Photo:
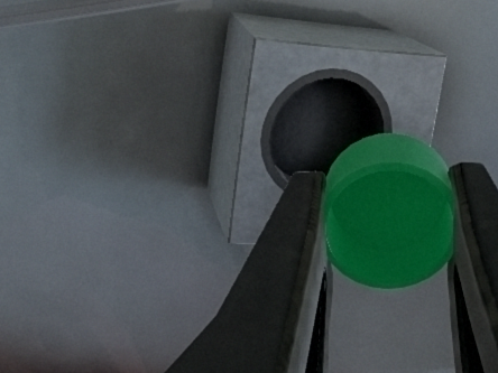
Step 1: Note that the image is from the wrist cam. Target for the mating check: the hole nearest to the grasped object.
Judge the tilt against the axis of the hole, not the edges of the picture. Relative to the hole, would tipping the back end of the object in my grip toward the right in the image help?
Yes
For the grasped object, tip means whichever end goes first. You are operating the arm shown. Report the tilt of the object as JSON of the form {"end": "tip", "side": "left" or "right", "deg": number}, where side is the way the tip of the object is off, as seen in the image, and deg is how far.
{"end": "tip", "side": "right", "deg": 22}
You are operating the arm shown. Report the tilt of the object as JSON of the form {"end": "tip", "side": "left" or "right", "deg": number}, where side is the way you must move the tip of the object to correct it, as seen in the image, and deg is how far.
{"end": "tip", "side": "left", "deg": 22}
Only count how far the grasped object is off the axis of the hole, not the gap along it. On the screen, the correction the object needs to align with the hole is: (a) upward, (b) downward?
(a) upward
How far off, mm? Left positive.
-2.5 mm
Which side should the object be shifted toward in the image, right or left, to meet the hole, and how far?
Left, 2.5 mm
